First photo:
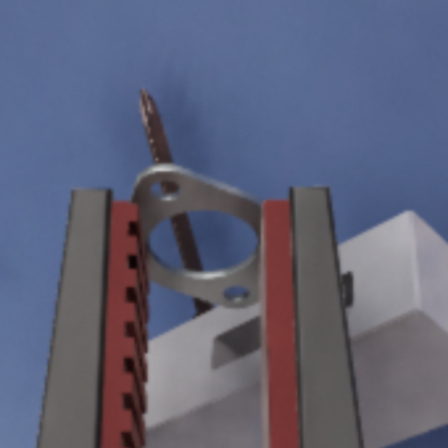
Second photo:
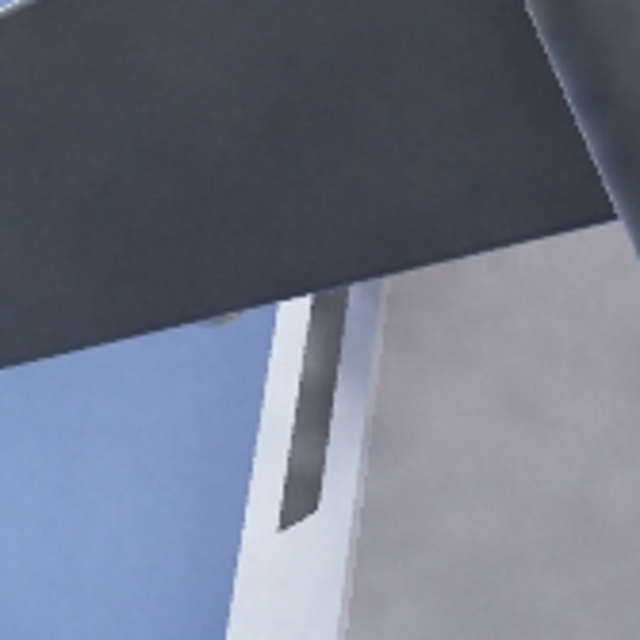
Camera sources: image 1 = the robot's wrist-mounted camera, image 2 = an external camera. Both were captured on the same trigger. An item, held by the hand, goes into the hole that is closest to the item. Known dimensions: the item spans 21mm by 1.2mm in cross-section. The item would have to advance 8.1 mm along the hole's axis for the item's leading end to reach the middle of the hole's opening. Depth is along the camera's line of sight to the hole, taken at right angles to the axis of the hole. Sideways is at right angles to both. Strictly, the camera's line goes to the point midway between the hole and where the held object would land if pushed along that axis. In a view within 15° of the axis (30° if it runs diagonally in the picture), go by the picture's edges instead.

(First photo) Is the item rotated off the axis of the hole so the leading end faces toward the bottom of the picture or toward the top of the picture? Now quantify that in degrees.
Down, 12°
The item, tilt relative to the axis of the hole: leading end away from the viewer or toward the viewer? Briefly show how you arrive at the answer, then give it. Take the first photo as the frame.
If it were straight, the item would be seen about 54° from end-on
It's seen about 39° from end-on
Its rear end leans 54 - 39 = 15° toward the viewer, so its leading end points away from the viewer
Answer: Away
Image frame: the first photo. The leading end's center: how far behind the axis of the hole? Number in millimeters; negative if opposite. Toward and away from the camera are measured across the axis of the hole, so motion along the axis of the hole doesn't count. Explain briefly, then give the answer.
The first photo: leading end at [246, 305], hole at [279, 322]
The second photo: leading end at [242, 312], hole at [319, 370]
Let g be the gap along the axis, d the offset away from the first photo's camera, and s the offset downward in the first photo
s ≈ 0.8 mm
In the first photo it looks 5.1 mm out along the axis: 0.79 g + 0.62 d = 5.1
In the second photo it looks -1.8 mm across the axis (down is positive): 0.96 d + 0.28 s = -1.8
Solving: g = 8.1 mm, d = -2.1 mm
Answer: -2.1
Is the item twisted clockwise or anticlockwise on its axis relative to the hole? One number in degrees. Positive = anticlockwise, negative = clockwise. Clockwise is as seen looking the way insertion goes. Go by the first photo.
1
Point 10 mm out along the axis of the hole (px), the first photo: [233, 288]
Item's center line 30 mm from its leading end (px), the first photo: [154, 169]
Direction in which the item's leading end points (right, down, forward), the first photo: [0.38, 0.57, 0.73]
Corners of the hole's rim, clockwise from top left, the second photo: [319, 245], [359, 213], [318, 510], [276, 536]
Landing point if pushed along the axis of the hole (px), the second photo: [335, 351]
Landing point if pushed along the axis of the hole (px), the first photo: [283, 332]
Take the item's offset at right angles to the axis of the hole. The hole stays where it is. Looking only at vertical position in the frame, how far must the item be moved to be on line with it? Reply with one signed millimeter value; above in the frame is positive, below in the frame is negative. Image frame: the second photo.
-1.8 mm
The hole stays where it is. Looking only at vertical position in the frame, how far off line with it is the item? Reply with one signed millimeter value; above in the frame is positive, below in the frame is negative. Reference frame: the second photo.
+1.8 mm
